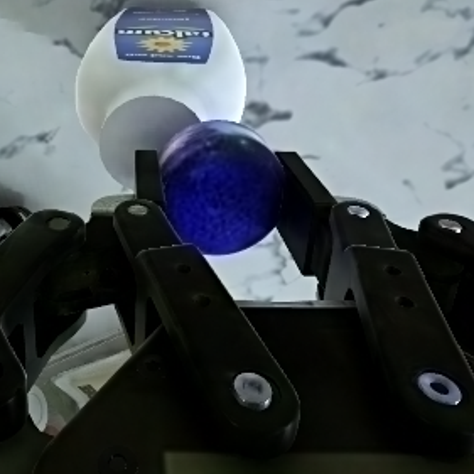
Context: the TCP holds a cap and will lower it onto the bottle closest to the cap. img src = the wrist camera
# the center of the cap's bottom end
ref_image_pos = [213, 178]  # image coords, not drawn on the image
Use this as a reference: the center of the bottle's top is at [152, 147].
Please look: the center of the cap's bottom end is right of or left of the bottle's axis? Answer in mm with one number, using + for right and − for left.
+20
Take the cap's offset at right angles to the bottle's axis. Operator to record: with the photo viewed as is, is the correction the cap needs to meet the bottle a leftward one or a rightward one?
Leftward
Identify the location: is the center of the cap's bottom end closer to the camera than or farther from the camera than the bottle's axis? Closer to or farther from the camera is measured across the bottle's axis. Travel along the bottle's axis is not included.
Farther
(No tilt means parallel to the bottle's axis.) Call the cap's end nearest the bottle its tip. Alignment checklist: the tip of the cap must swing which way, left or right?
right
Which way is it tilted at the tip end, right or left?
left
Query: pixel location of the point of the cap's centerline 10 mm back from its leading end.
[218, 192]
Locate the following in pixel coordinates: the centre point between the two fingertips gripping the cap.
[212, 175]
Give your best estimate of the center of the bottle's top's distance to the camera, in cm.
17.5 cm
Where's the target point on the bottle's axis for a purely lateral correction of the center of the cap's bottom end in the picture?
[151, 157]
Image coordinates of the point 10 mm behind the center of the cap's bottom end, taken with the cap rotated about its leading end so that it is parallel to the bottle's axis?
[214, 194]
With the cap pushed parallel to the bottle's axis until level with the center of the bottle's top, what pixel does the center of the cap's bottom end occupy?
[212, 167]
